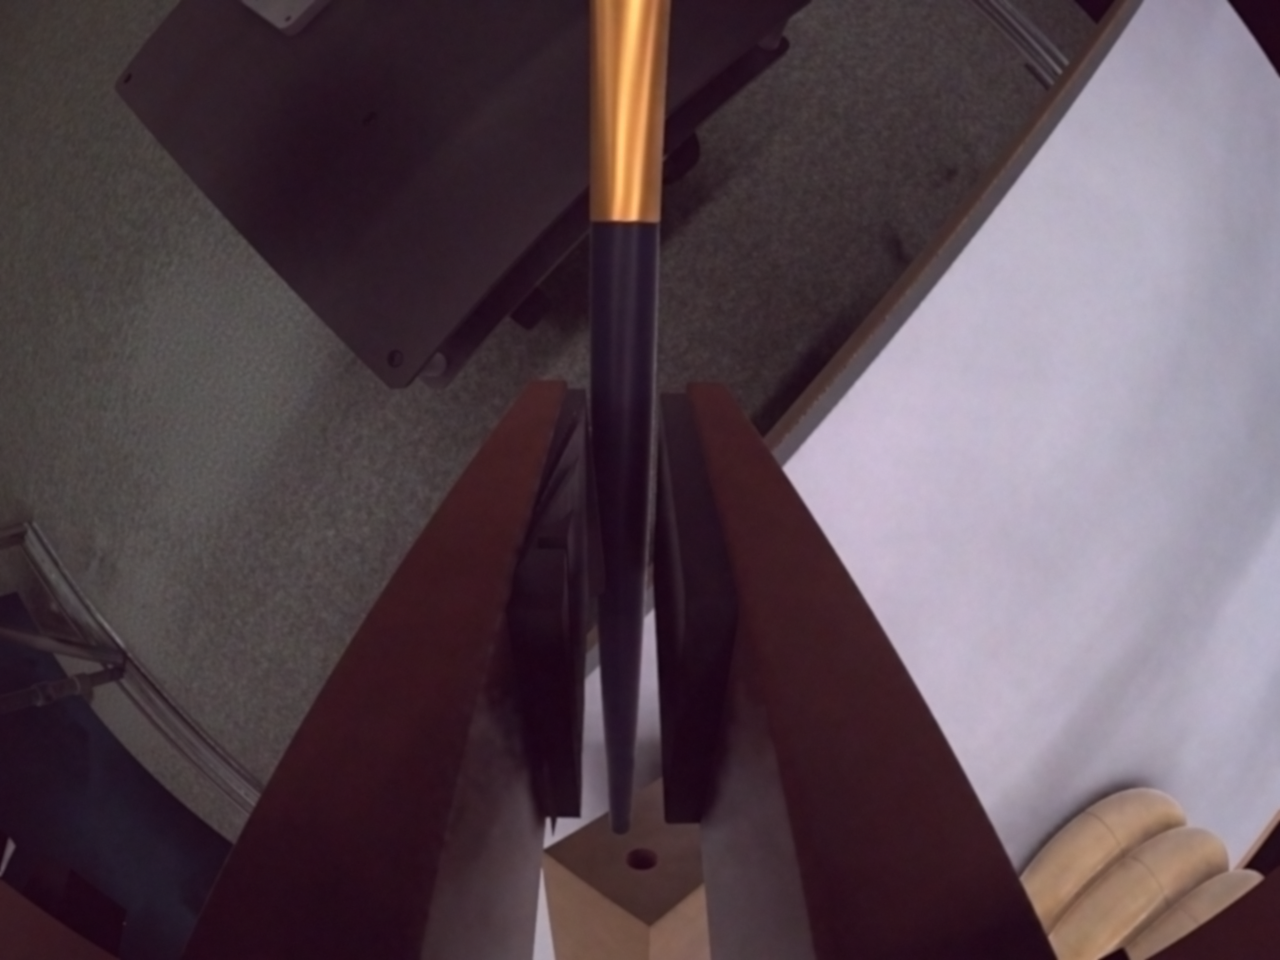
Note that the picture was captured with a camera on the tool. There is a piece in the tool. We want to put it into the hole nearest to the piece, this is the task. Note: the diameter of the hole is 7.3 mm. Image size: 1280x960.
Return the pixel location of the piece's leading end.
(620,830)
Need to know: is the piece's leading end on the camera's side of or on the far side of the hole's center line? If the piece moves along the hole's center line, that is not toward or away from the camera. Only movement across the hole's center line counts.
camera's side
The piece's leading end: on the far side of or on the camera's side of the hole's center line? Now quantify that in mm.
camera's side, 3.5 mm
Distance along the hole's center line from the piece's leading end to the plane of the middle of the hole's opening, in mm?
12.4 mm
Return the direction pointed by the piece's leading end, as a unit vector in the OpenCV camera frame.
[-0.02, 0.90, 0.44]
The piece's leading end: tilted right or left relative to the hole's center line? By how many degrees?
left, 1°
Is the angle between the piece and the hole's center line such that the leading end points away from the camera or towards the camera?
away
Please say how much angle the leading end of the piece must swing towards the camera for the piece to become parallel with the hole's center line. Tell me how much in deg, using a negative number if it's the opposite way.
18
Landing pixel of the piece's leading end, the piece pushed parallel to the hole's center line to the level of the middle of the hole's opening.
(621,869)
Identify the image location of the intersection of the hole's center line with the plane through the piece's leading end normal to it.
(642,819)
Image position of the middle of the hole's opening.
(641,859)
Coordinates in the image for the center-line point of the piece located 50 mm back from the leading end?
(620,660)
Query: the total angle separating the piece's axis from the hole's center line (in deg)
18°
